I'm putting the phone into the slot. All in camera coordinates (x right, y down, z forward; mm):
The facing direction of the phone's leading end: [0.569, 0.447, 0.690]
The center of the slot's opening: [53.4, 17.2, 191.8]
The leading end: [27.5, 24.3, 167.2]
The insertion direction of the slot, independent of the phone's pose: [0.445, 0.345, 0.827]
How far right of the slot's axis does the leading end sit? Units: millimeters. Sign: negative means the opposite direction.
-14.4

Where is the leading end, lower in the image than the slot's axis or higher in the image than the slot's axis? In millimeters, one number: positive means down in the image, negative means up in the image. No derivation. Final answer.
16.0

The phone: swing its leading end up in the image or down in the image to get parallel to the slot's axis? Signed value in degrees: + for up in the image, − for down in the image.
8

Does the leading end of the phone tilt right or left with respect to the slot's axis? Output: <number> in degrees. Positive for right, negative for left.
9
